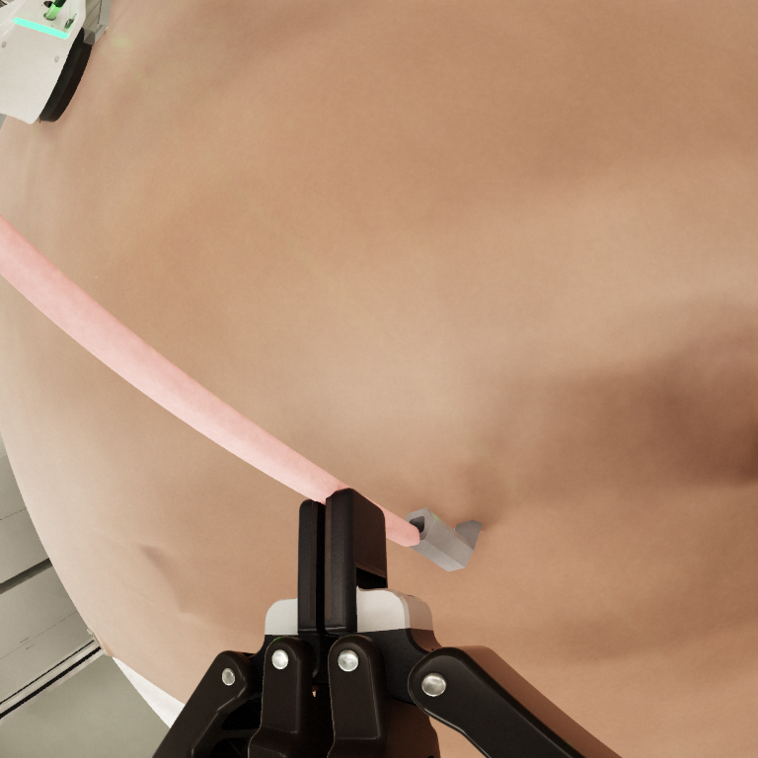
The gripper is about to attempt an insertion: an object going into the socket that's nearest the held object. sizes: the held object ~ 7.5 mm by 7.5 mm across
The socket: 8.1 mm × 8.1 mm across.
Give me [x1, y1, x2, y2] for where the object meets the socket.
[360, 490, 460, 590]
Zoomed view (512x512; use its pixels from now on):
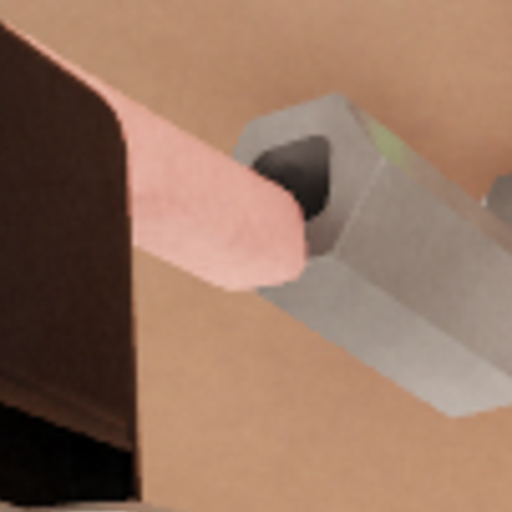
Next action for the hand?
Swing the object's rear end 3° up in the image and 19° farther from the camera, pivoting on its leading end. Shift the object 5.0 mm up in the image and 3.9 mm farther from the camera. Then push it straight in.
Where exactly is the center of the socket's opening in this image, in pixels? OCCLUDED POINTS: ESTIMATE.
(288, 184)
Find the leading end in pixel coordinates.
(269, 247)
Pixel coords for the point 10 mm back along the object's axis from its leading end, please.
(218, 220)
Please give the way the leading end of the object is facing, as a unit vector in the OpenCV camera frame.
[0.45, 0.54, 0.71]
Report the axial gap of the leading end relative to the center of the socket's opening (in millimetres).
1.3
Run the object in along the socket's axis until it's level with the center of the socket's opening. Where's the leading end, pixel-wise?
(279, 253)
